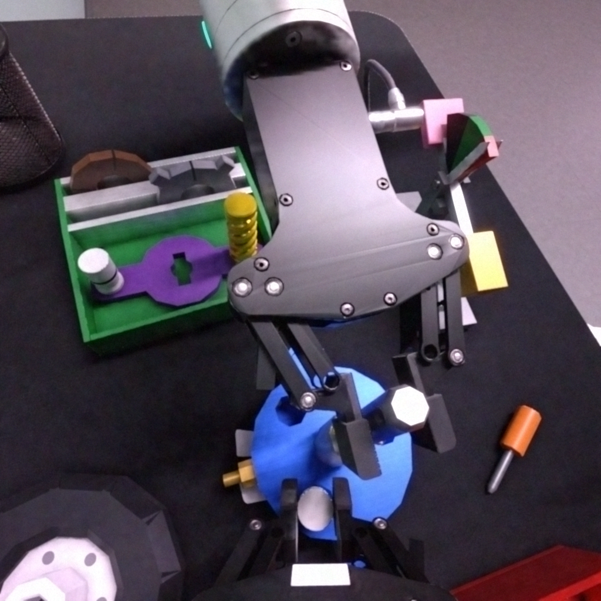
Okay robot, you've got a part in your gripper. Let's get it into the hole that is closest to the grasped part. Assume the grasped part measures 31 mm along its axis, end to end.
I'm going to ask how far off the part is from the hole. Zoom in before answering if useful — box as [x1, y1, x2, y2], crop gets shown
[270, 450, 370, 550]
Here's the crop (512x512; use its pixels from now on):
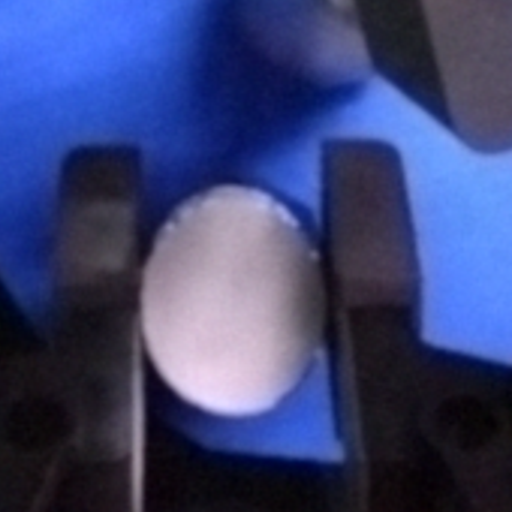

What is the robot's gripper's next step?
Swing the part's rear end 7 deg right, pivoting on its leading end. Shift the part 2.1 mm right. Then push it straight in.

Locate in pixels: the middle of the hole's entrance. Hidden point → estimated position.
[245, 273]

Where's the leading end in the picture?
[230, 277]

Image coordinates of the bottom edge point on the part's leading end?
[231, 372]

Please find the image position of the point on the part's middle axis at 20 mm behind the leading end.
[232, 293]

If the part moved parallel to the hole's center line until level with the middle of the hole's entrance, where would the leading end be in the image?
[226, 276]

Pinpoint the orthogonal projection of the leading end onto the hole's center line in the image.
[249, 274]
